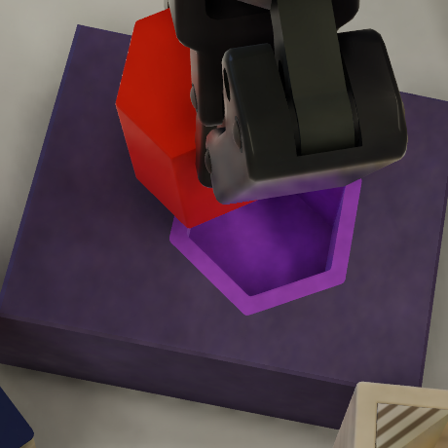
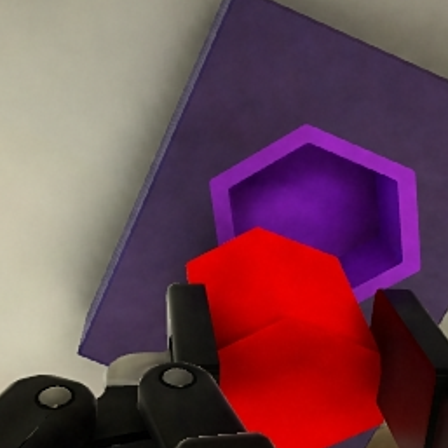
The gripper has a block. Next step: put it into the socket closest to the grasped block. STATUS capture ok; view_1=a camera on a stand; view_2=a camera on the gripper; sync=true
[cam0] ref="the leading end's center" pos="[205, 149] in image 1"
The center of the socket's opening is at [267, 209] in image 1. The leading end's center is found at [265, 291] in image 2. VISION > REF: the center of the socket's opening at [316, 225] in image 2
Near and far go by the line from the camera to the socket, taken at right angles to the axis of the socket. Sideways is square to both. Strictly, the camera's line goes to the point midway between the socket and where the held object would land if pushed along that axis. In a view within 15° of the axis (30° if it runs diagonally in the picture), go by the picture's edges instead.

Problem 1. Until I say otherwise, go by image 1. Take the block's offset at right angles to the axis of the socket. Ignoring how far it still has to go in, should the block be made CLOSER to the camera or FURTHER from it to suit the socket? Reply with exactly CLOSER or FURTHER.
CLOSER

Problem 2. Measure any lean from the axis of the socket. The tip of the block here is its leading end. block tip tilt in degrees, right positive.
8.4

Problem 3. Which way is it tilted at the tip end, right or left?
right

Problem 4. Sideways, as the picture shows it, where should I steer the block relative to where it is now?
Further right

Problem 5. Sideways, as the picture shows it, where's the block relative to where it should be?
Too far left

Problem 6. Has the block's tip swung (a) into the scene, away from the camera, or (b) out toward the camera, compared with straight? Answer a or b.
a

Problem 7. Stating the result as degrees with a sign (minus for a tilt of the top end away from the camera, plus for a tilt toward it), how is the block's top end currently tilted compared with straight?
+6.0°

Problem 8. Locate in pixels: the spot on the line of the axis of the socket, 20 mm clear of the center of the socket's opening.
[276, 168]

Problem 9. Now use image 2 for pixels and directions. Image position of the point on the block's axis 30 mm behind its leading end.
[286, 364]

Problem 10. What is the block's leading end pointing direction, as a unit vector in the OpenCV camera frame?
[-0.01, -0.50, 0.87]

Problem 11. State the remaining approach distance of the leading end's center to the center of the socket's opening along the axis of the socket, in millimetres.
10 mm

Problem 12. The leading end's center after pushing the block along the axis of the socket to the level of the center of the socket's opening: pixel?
[261, 276]

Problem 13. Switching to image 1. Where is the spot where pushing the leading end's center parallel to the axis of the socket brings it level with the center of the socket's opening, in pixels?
[202, 170]
